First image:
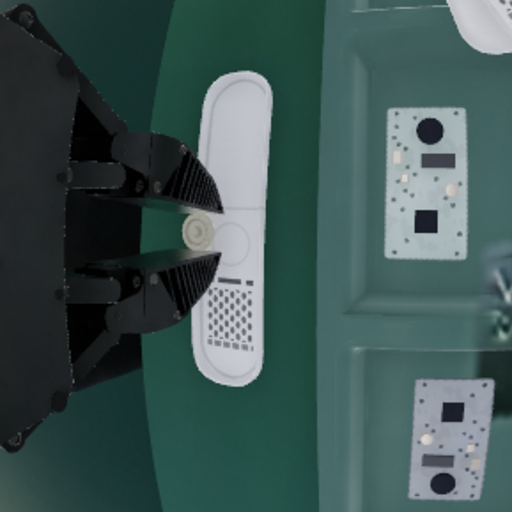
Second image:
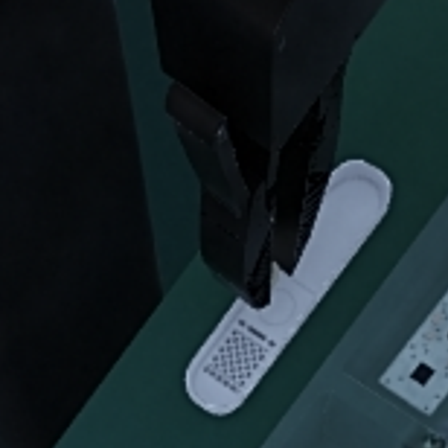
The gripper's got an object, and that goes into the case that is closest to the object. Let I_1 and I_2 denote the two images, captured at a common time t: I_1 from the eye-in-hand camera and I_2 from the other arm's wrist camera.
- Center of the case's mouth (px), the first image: (225, 226)
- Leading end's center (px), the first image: (199, 231)
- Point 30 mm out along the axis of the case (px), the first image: (188, 223)
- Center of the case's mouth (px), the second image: (286, 286)
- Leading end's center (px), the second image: (262, 276)
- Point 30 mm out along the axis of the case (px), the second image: (289, 233)
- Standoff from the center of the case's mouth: 0.6 mm
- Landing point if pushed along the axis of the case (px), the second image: (262, 277)
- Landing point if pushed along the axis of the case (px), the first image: (199, 232)

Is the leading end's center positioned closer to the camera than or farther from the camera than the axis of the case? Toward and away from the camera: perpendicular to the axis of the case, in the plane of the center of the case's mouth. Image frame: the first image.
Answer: Farther

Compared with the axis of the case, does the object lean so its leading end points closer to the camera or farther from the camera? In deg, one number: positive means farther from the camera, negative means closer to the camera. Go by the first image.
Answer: 0

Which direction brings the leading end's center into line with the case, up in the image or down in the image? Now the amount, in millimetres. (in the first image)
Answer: 3.2 mm up

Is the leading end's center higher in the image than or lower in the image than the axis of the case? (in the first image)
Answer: Lower
